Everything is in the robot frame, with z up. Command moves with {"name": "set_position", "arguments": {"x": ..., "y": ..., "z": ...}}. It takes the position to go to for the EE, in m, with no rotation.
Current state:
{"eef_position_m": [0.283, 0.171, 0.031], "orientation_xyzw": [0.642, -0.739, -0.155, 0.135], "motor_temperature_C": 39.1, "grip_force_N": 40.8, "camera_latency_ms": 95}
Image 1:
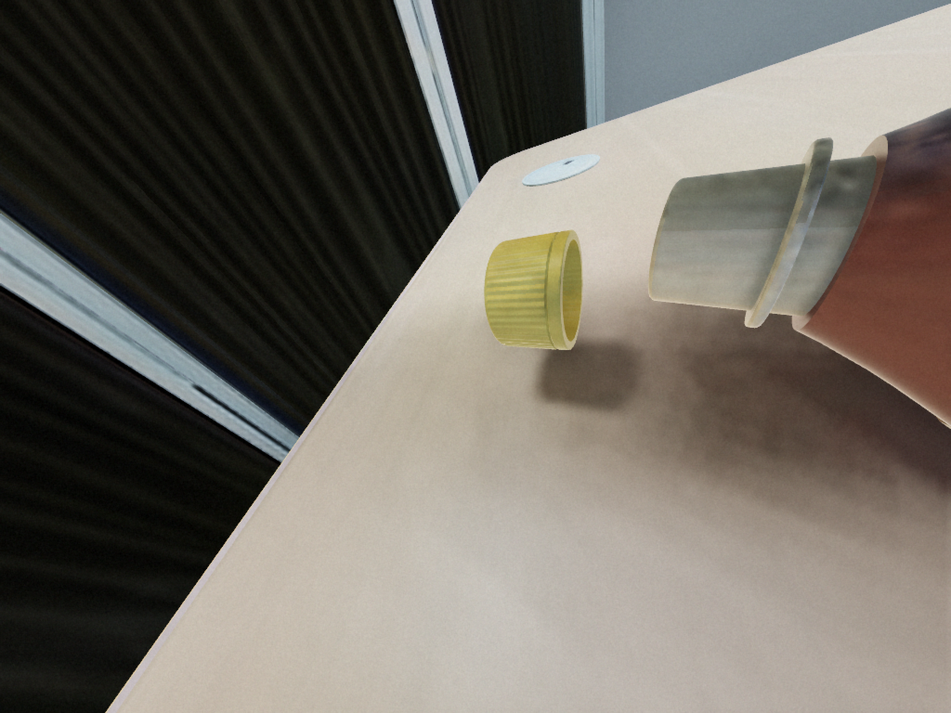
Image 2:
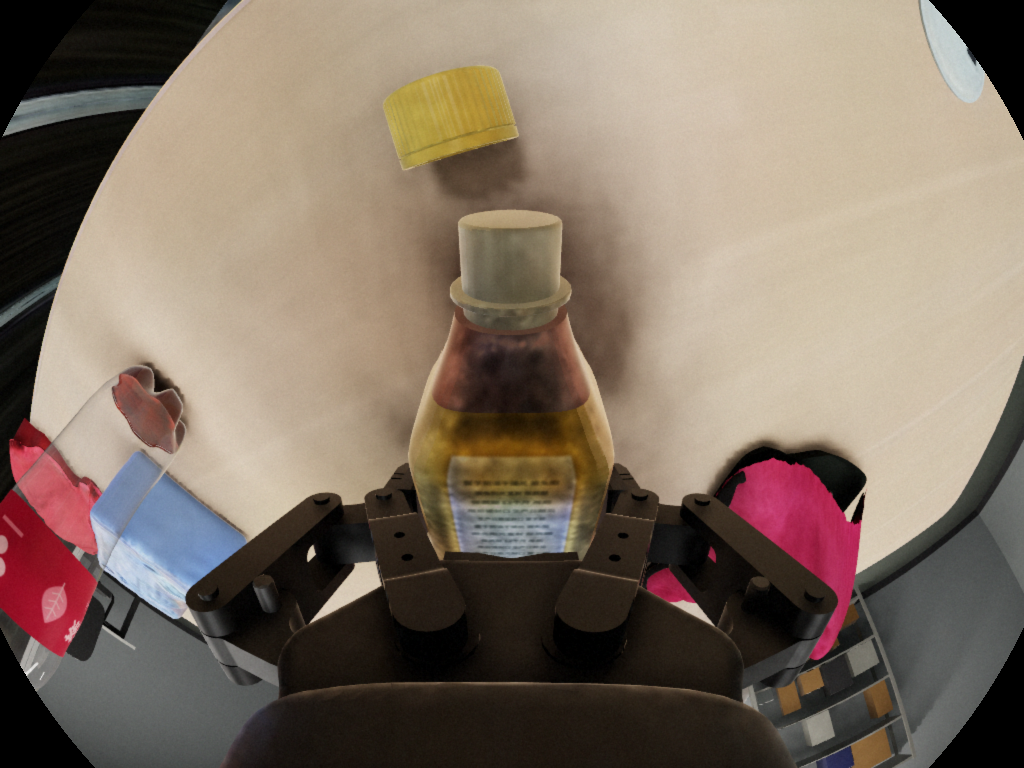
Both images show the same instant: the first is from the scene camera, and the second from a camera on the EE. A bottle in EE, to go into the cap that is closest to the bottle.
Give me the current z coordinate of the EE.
0.031 m
